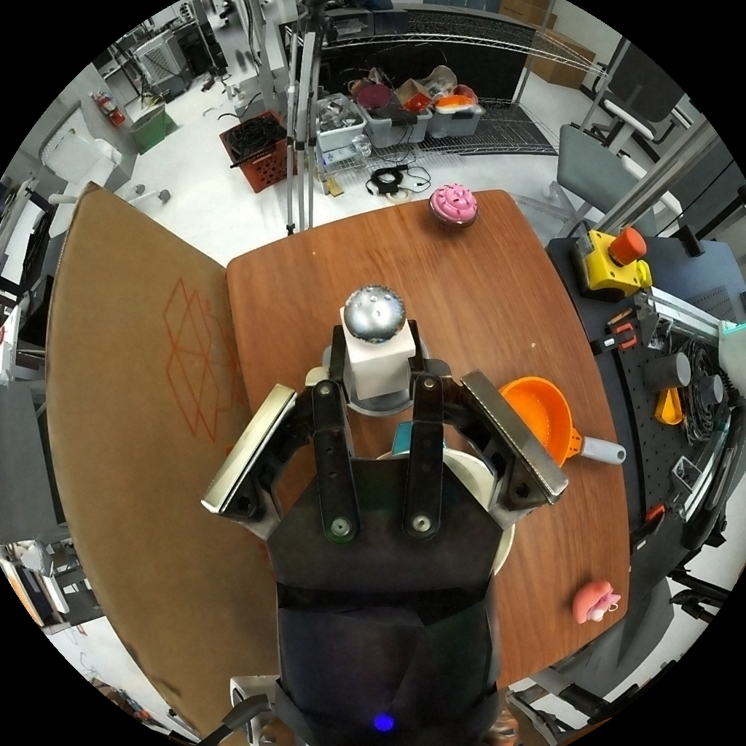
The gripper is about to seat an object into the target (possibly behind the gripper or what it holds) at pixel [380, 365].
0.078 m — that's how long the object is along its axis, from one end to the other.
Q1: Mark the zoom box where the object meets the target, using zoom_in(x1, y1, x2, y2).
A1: zoom_in(290, 270, 460, 440)
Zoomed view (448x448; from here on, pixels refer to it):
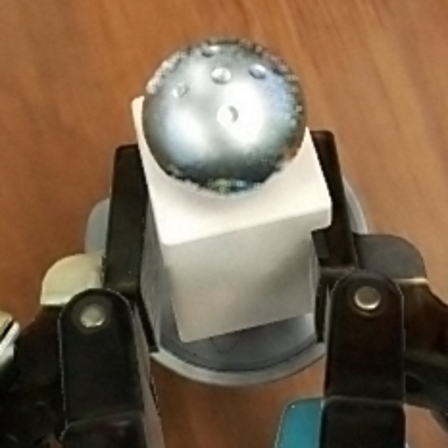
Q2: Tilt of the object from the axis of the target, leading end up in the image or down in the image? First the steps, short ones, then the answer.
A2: Leading end at [238, 258]
50 mm back along its center line: [228, 164]
If it were straight, that would be at [238, 205]
The difference has a component of 41.6 px up in the image
At about 5.51 px/mm, that's 41.6 / 5.51 = 7.5 mm
Its top leans asin(7.5 / 50) = 9° that way, so its leading end points down in the image
Answer: down
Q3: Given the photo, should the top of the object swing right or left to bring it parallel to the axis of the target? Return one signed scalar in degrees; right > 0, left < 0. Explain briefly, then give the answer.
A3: Leading end at [238, 258]
50 mm back along its center line: [228, 164]
If it were straight, that would be at [238, 205]
The difference has a component of 9.4 px left
At about 5.74 px/mm, that's 9.4 / 5.74 = 1.6 mm
Its top leans asin(1.6 / 50) = 2° that way, so its leading end points right
Answer: 2
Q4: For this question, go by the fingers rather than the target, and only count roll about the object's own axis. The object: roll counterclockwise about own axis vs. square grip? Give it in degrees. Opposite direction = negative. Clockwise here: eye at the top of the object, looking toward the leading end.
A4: 10
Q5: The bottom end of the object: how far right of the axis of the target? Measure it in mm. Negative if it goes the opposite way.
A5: 0.1
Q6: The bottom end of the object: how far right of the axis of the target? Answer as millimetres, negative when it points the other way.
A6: 0.1
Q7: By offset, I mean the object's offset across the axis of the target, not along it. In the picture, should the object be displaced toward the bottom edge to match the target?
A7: No
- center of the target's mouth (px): [237, 250]
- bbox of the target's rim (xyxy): [117, 137, 358, 371]
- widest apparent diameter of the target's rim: 242 px
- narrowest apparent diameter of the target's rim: 233 px
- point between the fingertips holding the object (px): [226, 169]
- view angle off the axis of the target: 11°
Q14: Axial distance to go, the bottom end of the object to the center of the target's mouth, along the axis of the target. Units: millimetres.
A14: Can't tell exactly from nearly end-on: about 0 to 17 mm. A look from the side would settle it.
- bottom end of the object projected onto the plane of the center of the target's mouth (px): [238, 261]
